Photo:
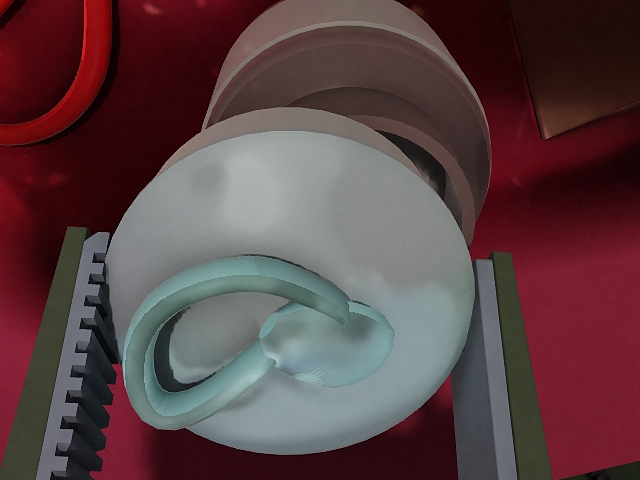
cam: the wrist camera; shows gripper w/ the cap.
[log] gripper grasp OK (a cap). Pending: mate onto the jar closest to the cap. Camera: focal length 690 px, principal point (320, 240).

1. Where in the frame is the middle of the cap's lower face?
(290, 256)
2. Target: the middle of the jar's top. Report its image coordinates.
(353, 231)
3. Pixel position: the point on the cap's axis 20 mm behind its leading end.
(290, 305)
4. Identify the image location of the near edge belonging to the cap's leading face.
(277, 106)
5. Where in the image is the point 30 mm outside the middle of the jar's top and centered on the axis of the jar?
(363, 307)
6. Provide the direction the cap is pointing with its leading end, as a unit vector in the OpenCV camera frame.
[-0.03, -0.42, 0.91]
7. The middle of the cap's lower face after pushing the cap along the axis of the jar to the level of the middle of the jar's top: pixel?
(291, 218)
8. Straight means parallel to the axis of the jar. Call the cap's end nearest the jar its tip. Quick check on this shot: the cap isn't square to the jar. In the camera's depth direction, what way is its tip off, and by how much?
Away from the camera, 5°
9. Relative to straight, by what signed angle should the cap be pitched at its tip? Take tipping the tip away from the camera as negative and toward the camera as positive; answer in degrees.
+5°
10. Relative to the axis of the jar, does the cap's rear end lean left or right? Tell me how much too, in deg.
1° right
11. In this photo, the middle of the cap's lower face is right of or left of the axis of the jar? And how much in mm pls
14.1 mm left
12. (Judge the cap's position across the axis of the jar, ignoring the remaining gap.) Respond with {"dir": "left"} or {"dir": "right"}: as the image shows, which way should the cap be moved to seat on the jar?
{"dir": "right"}
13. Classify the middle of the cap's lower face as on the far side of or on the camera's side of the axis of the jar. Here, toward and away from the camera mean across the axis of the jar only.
Camera's side
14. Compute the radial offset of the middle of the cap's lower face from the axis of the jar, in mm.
14.8
